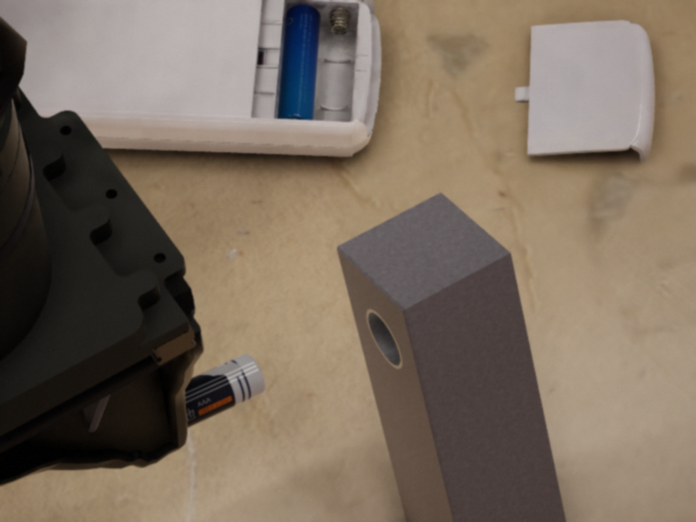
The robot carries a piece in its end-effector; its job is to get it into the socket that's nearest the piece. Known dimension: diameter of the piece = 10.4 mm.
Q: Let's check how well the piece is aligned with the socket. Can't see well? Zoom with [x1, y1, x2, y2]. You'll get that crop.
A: [170, 190, 460, 480]
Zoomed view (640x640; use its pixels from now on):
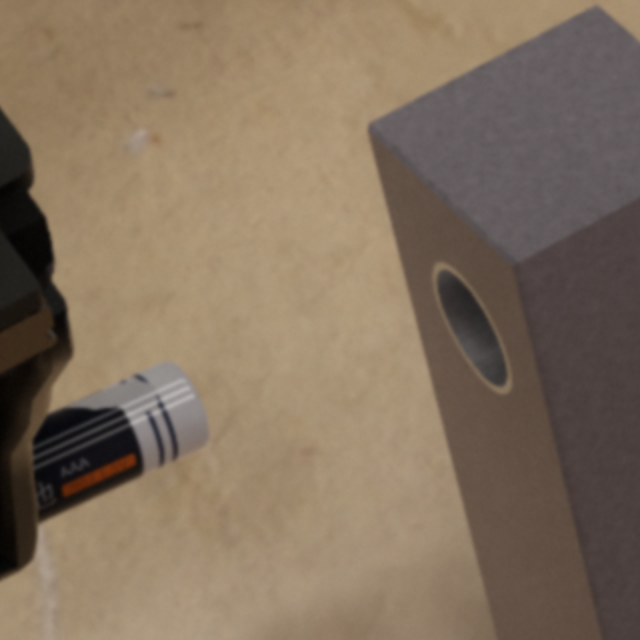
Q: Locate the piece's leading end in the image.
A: [188, 402]
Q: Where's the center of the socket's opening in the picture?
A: [471, 328]
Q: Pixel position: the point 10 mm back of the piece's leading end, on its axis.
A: [109, 438]
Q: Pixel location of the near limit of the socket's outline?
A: [488, 319]
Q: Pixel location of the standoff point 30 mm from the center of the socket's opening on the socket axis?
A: [239, 452]
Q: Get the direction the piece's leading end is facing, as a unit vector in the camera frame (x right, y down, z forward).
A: [0.85, -0.38, 0.35]
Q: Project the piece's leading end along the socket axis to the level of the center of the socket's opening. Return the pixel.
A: [440, 268]
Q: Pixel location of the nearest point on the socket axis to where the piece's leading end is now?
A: [220, 463]
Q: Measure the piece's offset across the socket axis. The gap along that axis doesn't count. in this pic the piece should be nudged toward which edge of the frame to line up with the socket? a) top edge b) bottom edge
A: b
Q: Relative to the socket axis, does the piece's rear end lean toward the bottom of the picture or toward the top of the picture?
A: Up
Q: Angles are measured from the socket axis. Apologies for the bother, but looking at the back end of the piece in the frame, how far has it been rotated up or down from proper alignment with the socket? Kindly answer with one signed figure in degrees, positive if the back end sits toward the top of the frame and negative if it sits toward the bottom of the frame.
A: +3.2°
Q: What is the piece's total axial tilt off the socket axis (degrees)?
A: 5.3
